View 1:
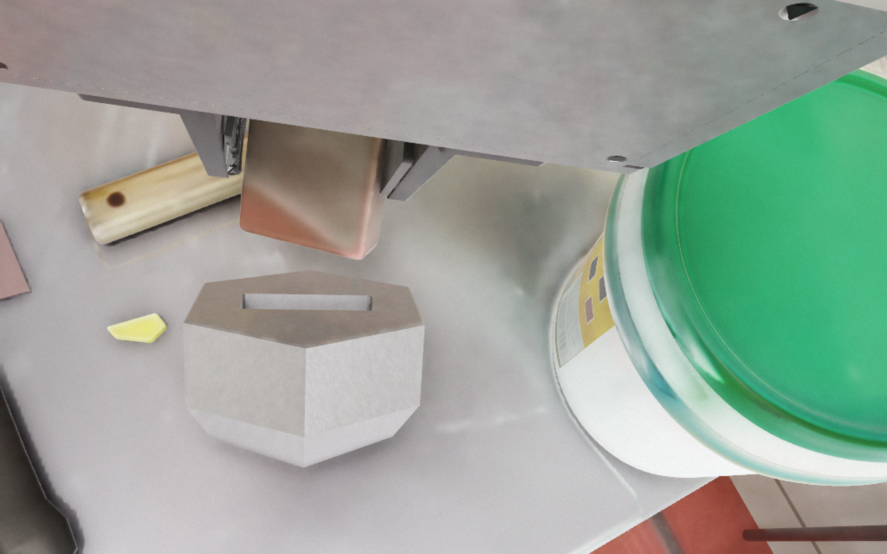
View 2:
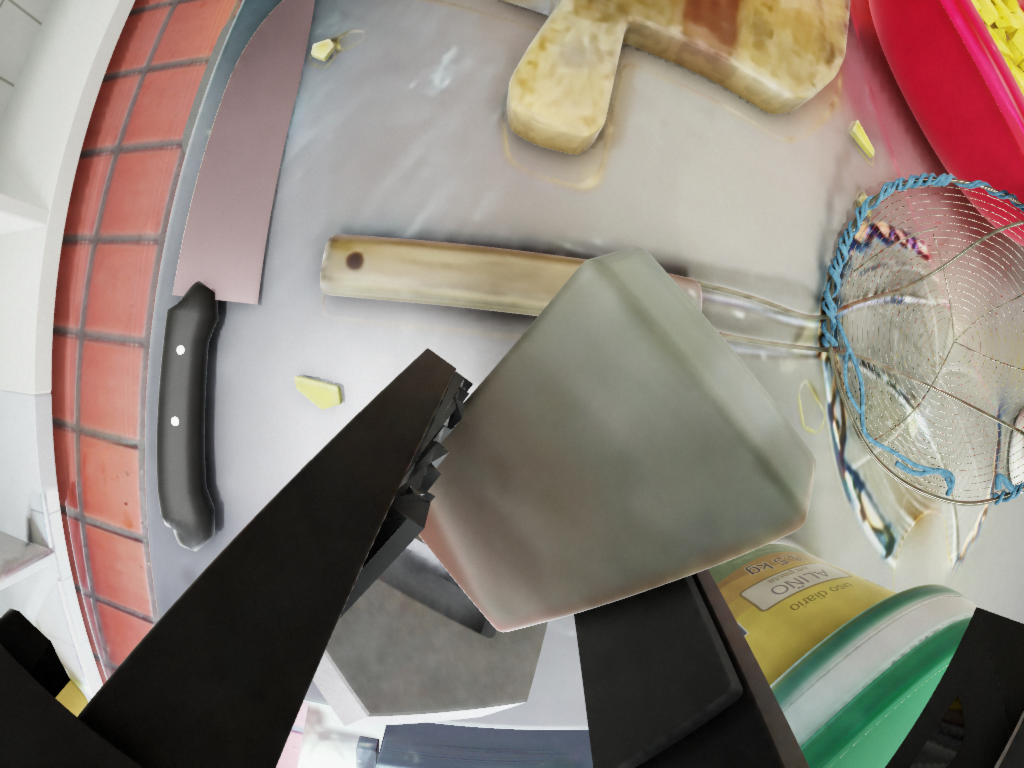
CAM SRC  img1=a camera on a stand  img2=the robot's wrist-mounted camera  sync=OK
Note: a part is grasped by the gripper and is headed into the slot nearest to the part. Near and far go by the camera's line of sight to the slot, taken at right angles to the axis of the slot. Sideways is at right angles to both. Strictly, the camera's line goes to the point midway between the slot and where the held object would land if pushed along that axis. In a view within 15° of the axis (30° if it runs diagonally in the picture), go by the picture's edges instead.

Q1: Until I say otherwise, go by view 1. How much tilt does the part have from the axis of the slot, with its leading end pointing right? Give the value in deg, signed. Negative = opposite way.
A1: -5.1

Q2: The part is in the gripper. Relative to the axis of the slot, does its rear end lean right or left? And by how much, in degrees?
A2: Right, 5.1°

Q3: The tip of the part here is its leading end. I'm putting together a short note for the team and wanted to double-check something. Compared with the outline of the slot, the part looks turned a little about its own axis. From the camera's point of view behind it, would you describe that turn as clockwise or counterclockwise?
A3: Clockwise

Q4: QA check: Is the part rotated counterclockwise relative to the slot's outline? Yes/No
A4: No

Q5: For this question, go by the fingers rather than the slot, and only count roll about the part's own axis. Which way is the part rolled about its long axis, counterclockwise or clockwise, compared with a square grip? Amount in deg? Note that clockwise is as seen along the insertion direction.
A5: Clockwise, 23.1°

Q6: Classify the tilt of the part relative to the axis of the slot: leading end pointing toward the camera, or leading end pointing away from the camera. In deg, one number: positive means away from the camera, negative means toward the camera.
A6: 8.9

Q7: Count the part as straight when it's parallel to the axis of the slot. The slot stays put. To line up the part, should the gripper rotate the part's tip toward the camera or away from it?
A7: Rotate the tip 8.9° toward the camera.

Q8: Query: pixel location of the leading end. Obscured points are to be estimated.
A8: [307, 239]

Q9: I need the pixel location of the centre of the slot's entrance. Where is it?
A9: [308, 301]

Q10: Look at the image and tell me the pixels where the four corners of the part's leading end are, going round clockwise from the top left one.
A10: [236, 231], [260, 217], [376, 248], [360, 264]

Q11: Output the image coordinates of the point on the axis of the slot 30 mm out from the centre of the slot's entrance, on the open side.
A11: [309, 221]

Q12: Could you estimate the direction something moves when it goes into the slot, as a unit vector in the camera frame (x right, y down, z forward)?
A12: [-0.07, 0.96, 0.26]

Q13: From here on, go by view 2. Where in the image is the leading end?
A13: [462, 544]

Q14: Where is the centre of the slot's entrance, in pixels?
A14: [432, 578]

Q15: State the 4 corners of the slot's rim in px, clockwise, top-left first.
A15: [374, 514], [509, 590], [493, 640], [346, 560]

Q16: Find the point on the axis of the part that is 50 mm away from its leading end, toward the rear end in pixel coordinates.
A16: [582, 466]

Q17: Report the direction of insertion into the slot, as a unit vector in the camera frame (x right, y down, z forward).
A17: [-0.48, 0.67, 0.57]

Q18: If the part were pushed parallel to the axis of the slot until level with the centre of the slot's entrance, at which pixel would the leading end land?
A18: [430, 578]

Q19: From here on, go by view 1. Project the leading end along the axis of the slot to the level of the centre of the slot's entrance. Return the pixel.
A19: [306, 302]
